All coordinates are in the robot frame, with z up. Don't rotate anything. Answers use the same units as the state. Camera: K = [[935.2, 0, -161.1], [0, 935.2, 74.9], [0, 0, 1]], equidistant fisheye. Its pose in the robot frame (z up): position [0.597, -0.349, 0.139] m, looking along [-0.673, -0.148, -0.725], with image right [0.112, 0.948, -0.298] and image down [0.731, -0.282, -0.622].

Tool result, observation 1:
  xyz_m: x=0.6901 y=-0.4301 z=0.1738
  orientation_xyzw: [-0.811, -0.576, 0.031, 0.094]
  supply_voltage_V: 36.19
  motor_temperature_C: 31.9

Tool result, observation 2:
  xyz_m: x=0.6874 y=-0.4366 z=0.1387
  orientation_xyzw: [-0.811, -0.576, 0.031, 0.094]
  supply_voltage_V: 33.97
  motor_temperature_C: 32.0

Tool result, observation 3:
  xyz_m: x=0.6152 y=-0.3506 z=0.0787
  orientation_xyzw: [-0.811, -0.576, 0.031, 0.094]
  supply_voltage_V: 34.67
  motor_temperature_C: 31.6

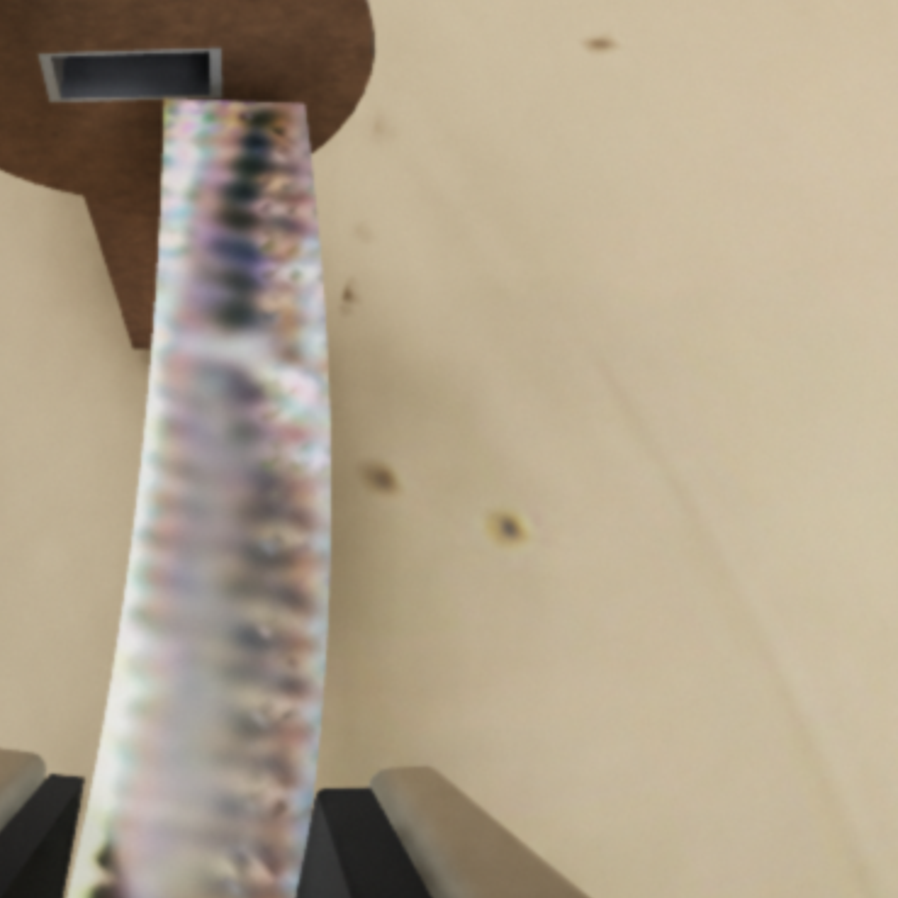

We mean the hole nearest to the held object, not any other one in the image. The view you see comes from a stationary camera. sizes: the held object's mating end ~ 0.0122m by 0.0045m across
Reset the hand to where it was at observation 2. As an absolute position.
x=0.6874 y=-0.4366 z=0.1387
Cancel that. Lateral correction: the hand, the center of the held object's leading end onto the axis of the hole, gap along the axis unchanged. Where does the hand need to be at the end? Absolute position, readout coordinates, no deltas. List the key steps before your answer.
Now at x=0.6152 y=-0.3506 z=0.0787
Move by x=-0.0031 y=-0.0084 z=0.0019
x: 0.6152 - 0.0031 = 0.6121
y: -0.3506 - 0.0084 = -0.3590
z: 0.0787 + 0.0019 = 0.0806
Answer: x=0.6121 y=-0.3590 z=0.0806
